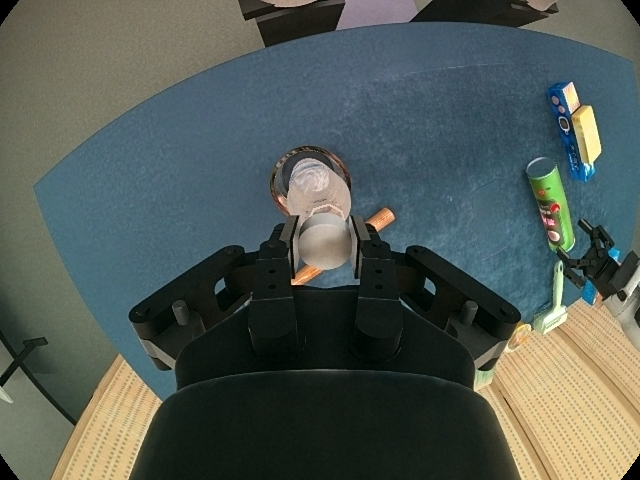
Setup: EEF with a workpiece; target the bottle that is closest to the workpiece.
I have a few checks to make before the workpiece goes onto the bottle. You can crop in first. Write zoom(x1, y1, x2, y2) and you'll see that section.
zoom(270, 200, 370, 300)
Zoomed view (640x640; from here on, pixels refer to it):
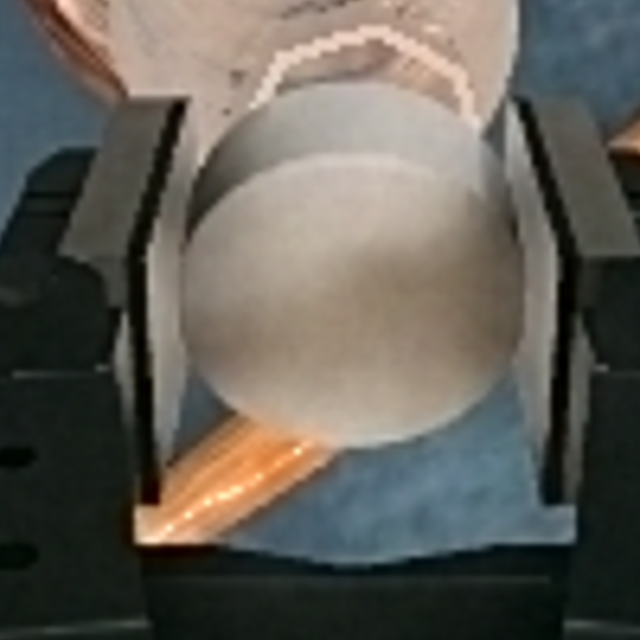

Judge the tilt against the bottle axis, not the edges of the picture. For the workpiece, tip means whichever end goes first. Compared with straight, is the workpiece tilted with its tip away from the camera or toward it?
It's tilted with its tip toward the camera.

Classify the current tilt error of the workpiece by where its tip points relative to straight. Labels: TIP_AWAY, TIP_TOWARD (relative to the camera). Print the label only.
TIP_TOWARD

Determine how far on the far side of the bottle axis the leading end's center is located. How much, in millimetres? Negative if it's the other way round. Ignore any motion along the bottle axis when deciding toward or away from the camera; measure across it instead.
4

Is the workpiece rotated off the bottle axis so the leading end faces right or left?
right

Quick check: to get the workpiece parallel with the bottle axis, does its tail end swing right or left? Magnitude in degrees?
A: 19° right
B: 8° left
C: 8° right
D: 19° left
C

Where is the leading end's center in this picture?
(351, 229)

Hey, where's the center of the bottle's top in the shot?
(361, 148)

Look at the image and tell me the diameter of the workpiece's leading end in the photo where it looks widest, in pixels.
328

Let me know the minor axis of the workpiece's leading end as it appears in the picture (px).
280

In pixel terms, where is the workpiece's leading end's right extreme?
(512, 192)

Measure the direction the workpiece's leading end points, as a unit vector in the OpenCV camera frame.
[0.01, -0.53, 0.85]

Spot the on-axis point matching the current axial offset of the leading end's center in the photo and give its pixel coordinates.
(372, 180)

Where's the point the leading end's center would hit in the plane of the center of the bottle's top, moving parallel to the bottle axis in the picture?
(341, 194)
